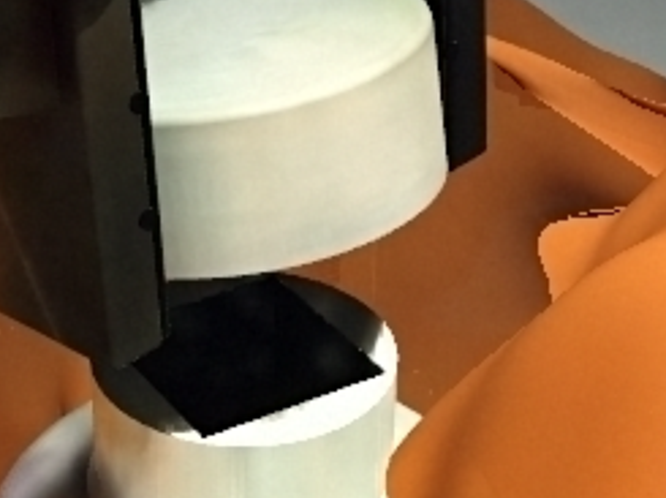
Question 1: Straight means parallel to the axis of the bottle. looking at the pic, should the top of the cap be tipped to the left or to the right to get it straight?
right
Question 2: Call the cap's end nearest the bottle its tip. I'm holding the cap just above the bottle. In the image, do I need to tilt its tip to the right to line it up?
No
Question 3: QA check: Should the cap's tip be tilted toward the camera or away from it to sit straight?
The tip should be tilted 7° away from the camera.
